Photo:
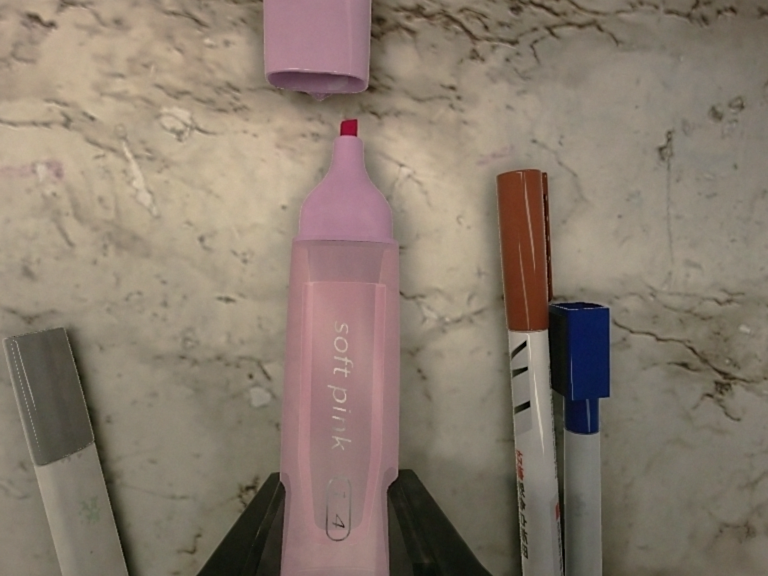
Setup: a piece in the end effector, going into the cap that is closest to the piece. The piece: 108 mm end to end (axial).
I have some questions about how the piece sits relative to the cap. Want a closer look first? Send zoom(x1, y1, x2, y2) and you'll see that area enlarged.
zoom(220, 0, 490, 270)
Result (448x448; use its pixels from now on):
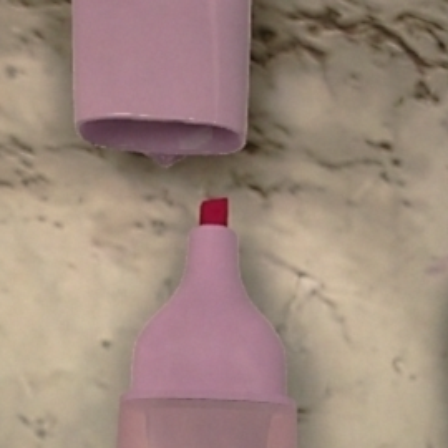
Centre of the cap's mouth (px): (162, 137)
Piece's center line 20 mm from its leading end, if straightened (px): (212, 336)
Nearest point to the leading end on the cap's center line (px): (161, 190)
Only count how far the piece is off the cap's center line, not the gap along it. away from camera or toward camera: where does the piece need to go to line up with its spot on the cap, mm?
toward camera, 2 mm
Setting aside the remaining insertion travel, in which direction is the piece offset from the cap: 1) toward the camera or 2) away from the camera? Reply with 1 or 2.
2
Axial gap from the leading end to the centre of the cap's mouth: 7 mm
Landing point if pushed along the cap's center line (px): (215, 144)
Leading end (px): (214, 196)
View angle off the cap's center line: 72.6°
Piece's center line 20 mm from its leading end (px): (210, 330)
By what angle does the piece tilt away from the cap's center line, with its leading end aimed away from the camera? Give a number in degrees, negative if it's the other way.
12.1
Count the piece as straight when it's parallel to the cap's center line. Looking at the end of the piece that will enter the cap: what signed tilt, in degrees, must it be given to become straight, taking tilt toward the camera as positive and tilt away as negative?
12.1°
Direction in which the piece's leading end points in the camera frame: [0.02, -1.00, 0.10]
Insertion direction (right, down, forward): [0.03, -0.99, -0.11]
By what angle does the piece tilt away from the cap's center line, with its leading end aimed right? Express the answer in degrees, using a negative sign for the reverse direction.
1.0
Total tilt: 12.1°
